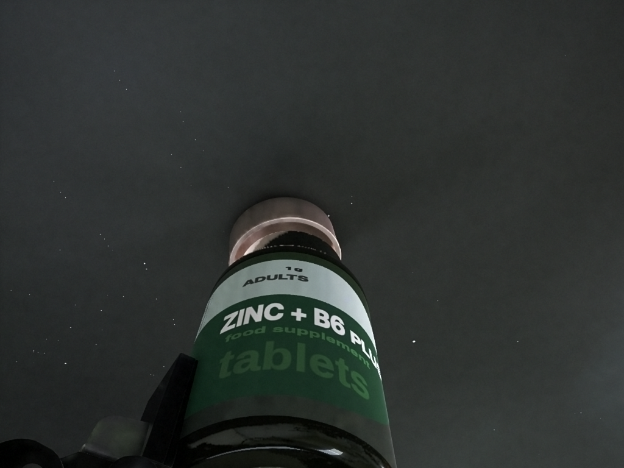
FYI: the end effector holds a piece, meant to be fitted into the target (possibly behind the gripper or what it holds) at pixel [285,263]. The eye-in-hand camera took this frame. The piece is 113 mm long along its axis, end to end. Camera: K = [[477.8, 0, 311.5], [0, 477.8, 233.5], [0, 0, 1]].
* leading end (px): (291, 277)
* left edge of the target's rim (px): (234, 272)
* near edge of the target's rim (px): (279, 222)
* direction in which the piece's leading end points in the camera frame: [0.00, -0.45, 0.89]
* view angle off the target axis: 40.3 degrees
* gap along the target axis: 13 mm
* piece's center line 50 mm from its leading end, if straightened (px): (306, 367)
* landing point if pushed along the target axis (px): (288, 259)
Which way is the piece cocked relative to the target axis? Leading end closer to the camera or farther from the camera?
farther
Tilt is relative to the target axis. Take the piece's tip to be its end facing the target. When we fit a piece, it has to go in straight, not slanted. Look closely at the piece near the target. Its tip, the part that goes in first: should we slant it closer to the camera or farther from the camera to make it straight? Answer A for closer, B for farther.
A
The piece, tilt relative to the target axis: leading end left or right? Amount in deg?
right, 7.3 degrees
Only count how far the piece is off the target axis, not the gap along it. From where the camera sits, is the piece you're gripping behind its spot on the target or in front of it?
In front
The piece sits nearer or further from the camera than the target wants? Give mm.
Nearer, 2 mm.
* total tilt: 12.7 degrees
